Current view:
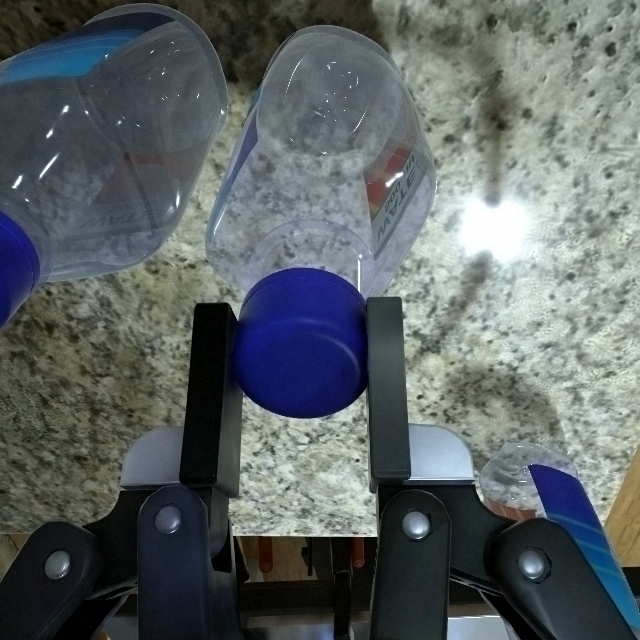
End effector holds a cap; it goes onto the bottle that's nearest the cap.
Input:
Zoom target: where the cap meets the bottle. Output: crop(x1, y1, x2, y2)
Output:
crop(210, 210, 440, 440)
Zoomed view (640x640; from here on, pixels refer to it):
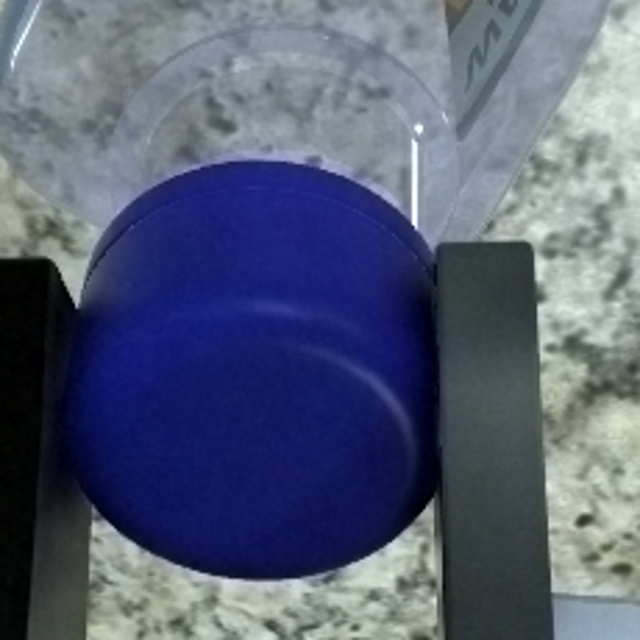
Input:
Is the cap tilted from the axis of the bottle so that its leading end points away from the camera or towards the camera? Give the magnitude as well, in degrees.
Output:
1° towards
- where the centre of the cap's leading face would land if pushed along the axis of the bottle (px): (266, 299)
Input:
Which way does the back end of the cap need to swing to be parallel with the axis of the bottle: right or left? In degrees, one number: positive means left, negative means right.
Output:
1
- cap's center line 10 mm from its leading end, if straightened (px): (257, 389)
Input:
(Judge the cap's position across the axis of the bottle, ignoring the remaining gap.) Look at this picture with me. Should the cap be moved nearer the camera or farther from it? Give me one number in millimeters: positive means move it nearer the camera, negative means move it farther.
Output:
+2.3 mm
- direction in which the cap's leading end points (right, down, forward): [0.03, -0.62, 0.79]
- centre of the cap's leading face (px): (265, 312)
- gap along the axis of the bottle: 1.8 mm
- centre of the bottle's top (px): (275, 278)
